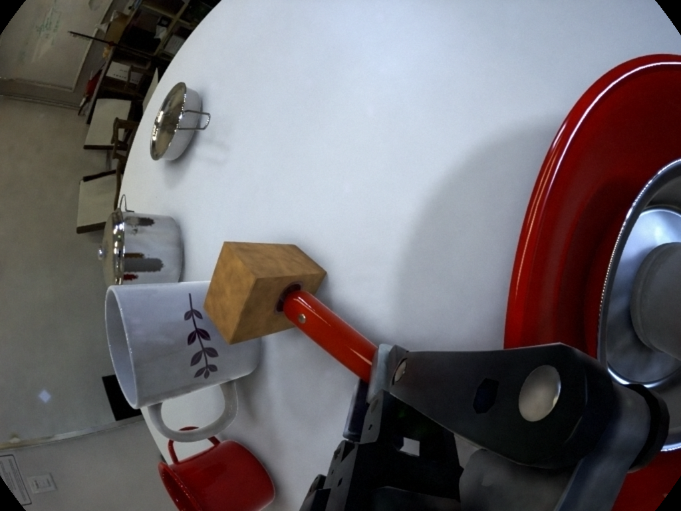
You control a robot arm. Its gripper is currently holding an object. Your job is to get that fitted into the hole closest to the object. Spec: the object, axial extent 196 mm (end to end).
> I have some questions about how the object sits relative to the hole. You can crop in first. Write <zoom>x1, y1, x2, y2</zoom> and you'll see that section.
<zoom>270, 240, 420, 390</zoom>
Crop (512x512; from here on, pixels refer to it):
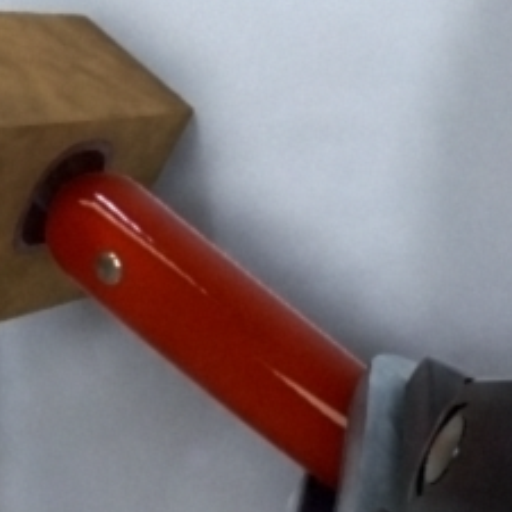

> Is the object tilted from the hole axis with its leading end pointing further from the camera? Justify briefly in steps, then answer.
If it were straight, the object would be seen about 61° from end-on
It's seen about 57° from end-on
Its back end leans 61 - 57 = 4° nearer to the camera, so its leading end points further from the camera
So: Yes

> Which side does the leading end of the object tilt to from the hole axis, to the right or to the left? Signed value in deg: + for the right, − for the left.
-4

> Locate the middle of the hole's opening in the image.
[63, 198]

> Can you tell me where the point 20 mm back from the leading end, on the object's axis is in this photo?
[153, 272]

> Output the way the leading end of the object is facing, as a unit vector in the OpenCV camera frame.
[-0.74, -0.47, 0.49]

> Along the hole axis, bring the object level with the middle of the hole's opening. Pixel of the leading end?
[64, 198]
